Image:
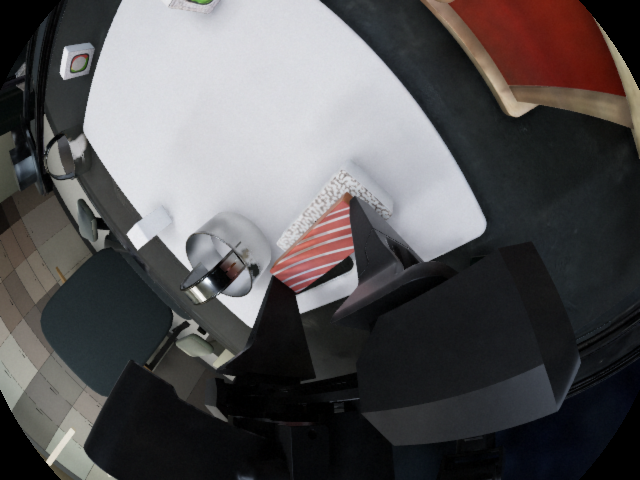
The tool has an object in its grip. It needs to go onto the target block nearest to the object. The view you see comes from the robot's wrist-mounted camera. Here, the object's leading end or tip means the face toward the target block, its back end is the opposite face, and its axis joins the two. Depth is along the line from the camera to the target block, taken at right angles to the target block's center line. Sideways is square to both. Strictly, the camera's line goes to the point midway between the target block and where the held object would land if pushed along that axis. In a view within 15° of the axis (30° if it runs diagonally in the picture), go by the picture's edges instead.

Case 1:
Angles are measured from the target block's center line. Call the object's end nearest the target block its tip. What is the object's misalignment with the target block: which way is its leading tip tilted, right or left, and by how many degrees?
Left, 2 degrees
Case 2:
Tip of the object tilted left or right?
Left
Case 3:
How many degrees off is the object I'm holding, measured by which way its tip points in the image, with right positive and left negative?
-2°
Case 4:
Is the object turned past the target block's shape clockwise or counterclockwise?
clockwise
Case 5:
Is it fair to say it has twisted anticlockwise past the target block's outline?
No
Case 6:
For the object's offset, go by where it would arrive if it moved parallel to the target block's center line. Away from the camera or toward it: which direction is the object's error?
Away from the camera.
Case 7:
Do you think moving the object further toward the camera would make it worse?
No
